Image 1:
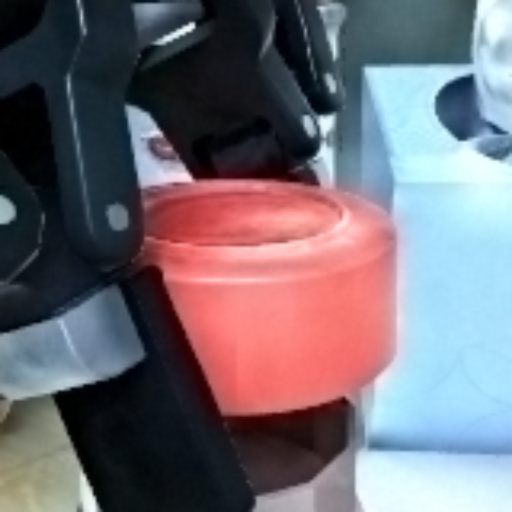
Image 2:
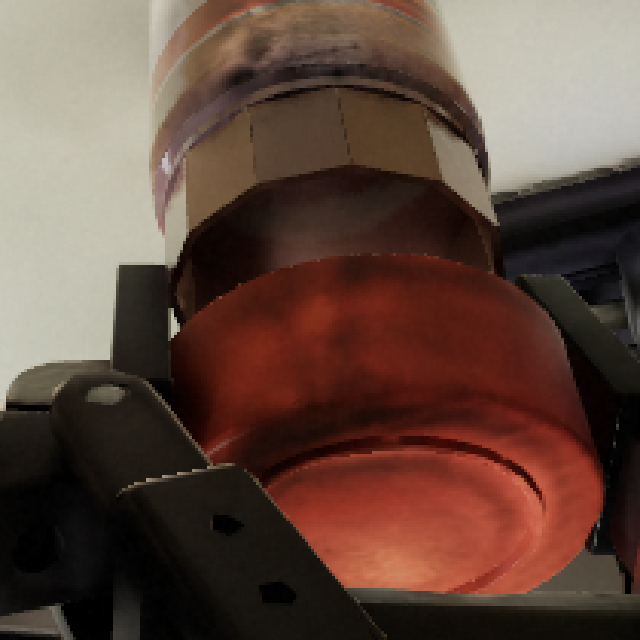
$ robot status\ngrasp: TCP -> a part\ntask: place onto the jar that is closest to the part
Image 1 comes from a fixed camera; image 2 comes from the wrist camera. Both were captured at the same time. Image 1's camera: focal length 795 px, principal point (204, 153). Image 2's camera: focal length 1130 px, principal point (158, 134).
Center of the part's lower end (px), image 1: (231, 329)
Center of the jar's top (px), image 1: (218, 416)
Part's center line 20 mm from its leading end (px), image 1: (230, 216)
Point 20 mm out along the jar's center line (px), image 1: (217, 310)
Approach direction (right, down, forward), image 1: [0.02, 0.97, 0.23]
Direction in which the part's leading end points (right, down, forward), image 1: [0.01, 0.98, 0.22]
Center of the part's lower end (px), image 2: (354, 396)
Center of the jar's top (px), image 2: (335, 291)
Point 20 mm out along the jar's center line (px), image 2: (354, 406)
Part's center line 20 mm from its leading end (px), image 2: (379, 532)
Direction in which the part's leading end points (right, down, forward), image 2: [-0.01, -0.64, 0.77]
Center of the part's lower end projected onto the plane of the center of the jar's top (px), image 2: (339, 301)
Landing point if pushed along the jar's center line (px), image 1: (232, 416)

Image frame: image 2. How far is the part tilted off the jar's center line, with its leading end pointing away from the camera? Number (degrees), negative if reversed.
0

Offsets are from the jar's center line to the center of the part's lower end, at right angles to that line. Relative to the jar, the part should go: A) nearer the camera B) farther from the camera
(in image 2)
A

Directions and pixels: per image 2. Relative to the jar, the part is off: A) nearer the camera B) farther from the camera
B

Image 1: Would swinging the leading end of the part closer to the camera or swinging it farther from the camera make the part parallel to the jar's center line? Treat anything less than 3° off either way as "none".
none

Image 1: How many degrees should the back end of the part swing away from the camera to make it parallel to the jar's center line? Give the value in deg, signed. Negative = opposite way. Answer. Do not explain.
-1
